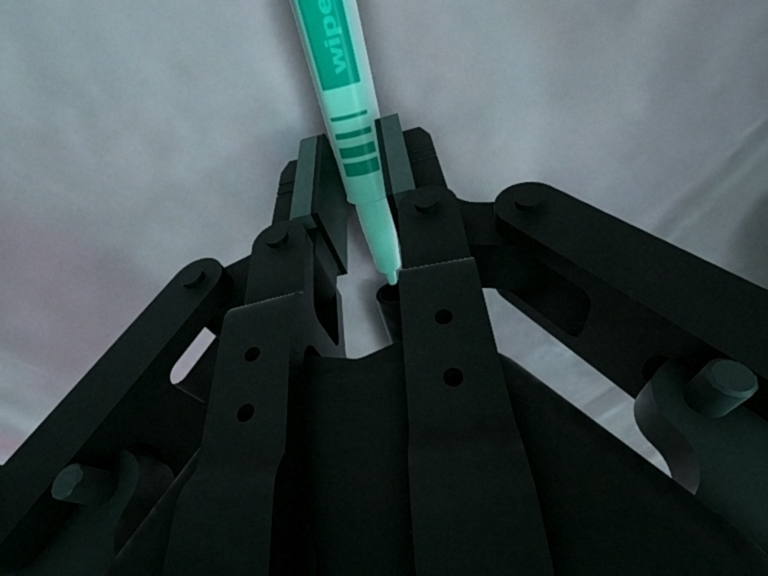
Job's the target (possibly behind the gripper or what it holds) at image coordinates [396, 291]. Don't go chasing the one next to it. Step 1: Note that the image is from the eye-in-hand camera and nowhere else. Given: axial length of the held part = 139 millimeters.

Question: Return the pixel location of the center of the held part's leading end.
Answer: [393, 283]
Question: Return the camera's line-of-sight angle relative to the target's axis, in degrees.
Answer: 57°
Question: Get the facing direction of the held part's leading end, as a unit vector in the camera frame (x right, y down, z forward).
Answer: [0.21, 0.81, 0.55]
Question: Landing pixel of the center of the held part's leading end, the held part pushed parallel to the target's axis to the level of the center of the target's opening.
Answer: [394, 288]
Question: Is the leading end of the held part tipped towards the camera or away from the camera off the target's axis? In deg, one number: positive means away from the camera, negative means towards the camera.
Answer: 1
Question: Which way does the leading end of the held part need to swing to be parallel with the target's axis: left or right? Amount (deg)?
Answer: 0°
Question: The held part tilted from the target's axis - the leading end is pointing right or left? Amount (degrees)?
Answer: 0°
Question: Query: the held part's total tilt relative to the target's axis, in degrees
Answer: 1°
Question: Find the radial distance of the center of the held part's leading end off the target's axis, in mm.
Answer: 2.1 mm
